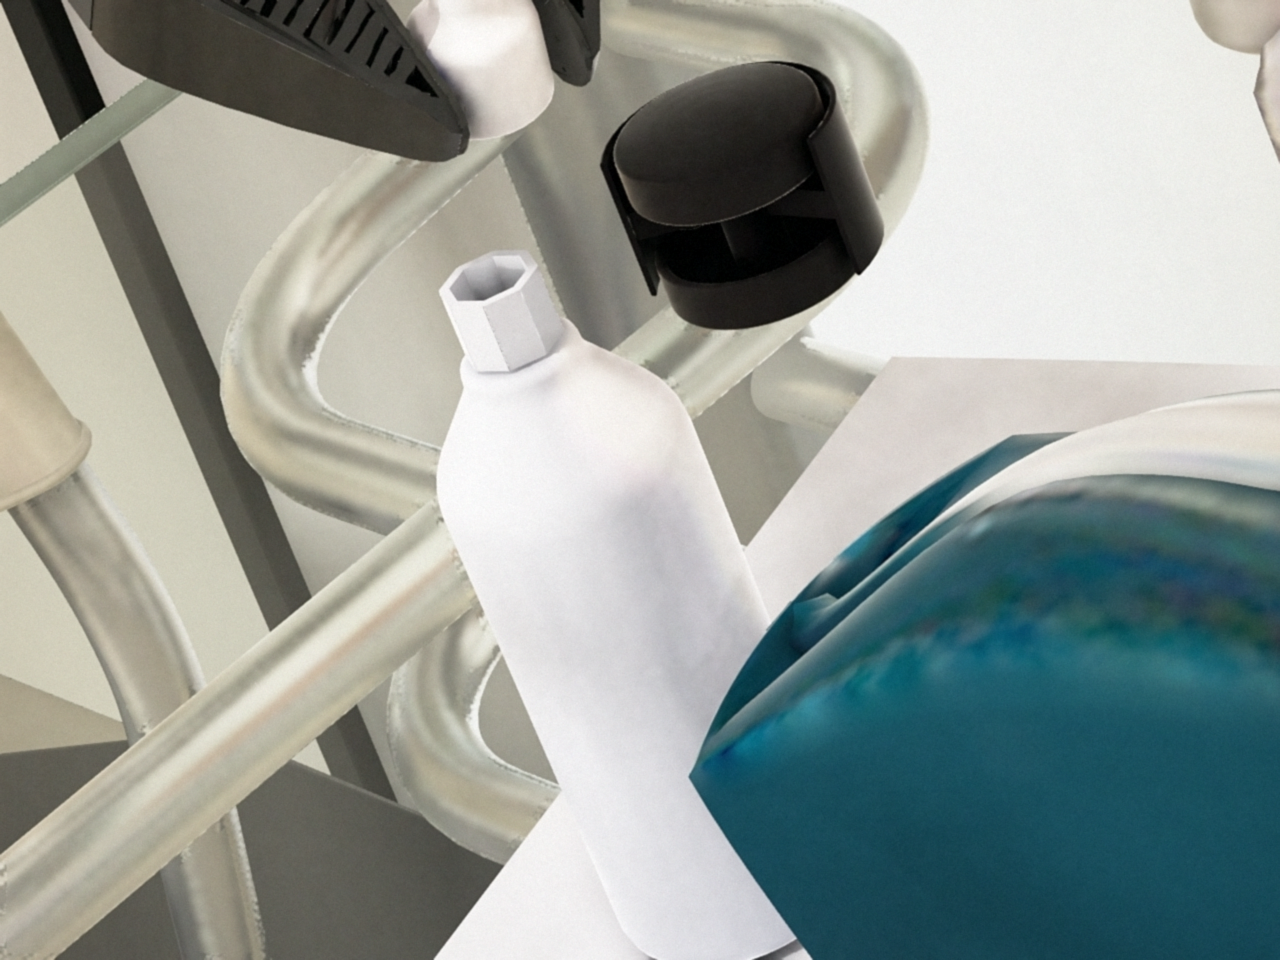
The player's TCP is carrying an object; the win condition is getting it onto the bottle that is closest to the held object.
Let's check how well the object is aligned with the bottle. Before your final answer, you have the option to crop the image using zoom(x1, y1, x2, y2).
zoom(260, 0, 770, 510)
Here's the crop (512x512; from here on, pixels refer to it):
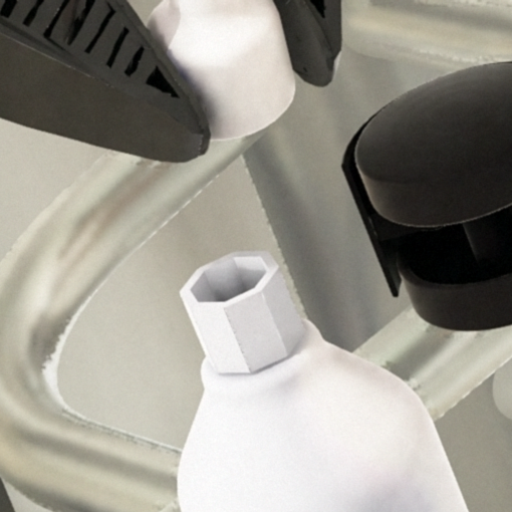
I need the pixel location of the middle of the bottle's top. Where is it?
(228, 279)
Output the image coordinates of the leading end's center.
(227, 102)
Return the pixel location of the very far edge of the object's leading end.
(213, 63)
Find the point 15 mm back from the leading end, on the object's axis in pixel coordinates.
(208, 14)
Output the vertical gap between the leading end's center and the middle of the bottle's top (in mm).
24 mm
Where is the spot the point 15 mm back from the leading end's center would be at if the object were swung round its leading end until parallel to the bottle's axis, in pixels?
(190, 10)
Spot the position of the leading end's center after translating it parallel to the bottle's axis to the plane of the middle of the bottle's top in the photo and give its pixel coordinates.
(284, 241)
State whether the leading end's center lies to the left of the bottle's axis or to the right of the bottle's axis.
Right
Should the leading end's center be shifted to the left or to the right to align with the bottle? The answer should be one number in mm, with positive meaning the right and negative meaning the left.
-9
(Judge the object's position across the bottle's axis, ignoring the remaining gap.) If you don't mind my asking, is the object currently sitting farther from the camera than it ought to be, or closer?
farther
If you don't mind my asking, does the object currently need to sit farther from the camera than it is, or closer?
closer
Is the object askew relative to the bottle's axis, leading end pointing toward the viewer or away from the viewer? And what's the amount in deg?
Away, 10°
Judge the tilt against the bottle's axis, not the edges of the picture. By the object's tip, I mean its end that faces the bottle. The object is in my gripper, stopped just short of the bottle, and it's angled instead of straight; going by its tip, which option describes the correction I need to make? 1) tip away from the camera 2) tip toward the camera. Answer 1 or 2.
2
